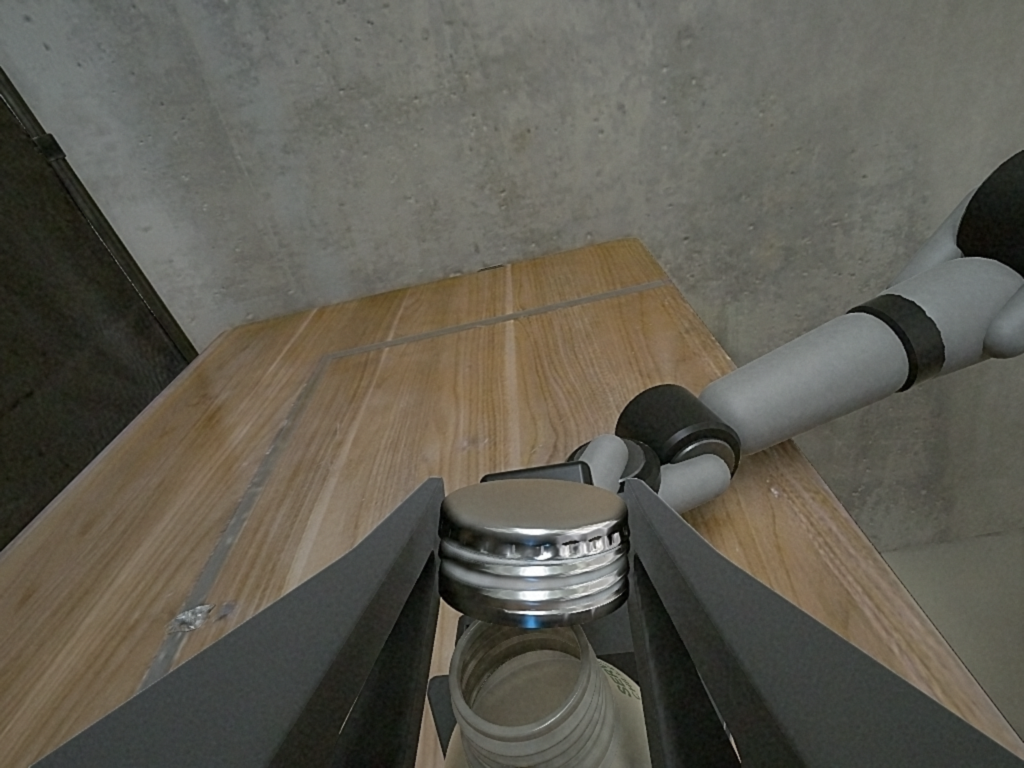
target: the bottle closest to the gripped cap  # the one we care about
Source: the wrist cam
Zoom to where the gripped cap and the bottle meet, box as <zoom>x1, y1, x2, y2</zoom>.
<zoom>330, 348, 750, 768</zoom>
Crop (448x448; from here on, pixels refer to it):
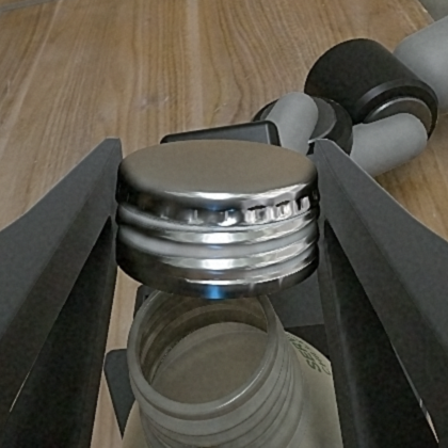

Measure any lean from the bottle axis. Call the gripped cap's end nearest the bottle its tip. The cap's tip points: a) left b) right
a

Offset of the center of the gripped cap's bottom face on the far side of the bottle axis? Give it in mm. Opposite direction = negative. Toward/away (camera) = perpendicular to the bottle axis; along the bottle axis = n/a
-3

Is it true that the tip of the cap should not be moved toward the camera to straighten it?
Yes

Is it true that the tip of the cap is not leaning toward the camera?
No

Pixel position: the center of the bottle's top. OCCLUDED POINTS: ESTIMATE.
(200, 332)

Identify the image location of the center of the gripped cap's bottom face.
(216, 248)

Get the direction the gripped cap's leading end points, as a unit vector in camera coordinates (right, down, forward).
[0.00, 1.00, 0.06]

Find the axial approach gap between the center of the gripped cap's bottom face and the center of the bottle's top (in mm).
26

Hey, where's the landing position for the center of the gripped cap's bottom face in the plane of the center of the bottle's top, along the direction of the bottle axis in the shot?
(241, 329)

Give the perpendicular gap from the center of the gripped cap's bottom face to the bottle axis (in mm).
9
